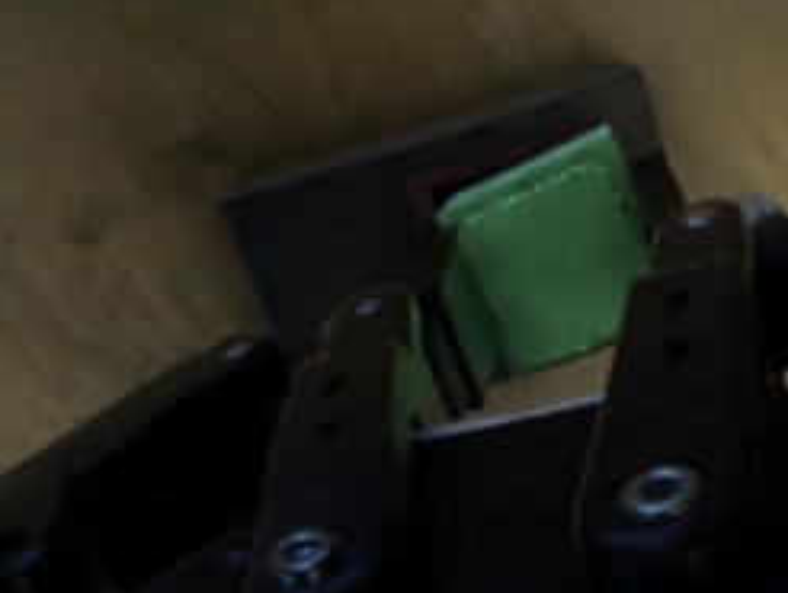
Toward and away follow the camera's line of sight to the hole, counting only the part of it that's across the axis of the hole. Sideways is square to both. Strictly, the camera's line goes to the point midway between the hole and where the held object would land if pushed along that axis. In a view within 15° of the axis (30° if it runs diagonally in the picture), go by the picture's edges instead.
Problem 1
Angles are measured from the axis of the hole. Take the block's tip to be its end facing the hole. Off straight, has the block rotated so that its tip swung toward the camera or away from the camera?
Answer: Away from the camera

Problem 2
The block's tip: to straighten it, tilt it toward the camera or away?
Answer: Toward, by 11°.

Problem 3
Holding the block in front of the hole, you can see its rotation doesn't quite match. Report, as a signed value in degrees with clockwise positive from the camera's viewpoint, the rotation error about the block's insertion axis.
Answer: -9 degrees

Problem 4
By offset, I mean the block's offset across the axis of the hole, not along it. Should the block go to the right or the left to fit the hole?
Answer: It should go to the left.

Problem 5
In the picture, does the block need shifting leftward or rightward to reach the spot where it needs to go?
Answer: It needs shifting leftward.

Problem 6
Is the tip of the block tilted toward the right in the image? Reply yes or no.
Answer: yes

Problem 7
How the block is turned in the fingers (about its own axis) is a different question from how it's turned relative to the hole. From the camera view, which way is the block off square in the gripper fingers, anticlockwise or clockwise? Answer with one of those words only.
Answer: anticlockwise
